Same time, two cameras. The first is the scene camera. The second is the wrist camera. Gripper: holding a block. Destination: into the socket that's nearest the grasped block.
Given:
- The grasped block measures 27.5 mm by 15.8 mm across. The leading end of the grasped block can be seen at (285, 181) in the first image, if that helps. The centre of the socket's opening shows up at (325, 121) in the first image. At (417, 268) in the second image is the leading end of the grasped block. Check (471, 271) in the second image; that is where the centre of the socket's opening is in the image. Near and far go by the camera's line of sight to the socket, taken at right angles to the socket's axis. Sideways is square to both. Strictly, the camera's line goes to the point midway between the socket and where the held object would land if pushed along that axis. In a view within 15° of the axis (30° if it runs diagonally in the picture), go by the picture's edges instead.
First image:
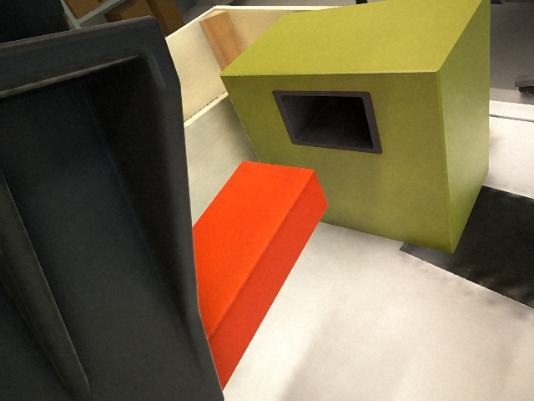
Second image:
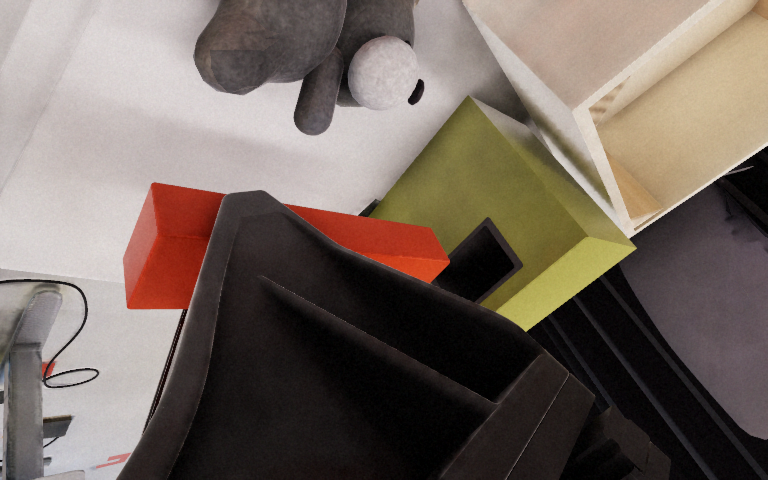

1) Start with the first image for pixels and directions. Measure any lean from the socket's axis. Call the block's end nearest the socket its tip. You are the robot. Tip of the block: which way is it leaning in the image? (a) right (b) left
b
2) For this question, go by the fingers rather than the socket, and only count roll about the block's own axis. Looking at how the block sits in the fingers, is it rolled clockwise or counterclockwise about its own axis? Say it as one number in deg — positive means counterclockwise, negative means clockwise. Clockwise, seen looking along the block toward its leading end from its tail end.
-7.2
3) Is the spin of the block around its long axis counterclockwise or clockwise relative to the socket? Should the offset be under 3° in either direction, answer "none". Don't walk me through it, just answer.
none
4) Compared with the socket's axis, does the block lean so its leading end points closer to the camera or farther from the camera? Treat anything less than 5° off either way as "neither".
neither
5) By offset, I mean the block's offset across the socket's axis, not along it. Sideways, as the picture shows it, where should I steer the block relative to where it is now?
Further left
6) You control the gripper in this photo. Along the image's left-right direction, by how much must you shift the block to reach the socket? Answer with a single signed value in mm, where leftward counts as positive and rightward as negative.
+1.6 mm
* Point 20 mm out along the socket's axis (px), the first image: (297, 157)
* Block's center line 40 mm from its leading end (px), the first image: (215, 286)
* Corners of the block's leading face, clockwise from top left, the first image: (242, 159), (315, 168), (329, 205), (260, 192)
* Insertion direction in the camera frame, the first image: [0.54, -0.70, 0.48]
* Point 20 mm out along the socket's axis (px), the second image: (440, 269)
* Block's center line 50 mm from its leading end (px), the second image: (294, 259)
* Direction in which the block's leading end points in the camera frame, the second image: [0.75, 0.09, 0.65]
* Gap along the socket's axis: 30.8 mm
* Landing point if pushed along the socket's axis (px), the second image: (468, 272)
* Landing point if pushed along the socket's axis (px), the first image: (329, 123)
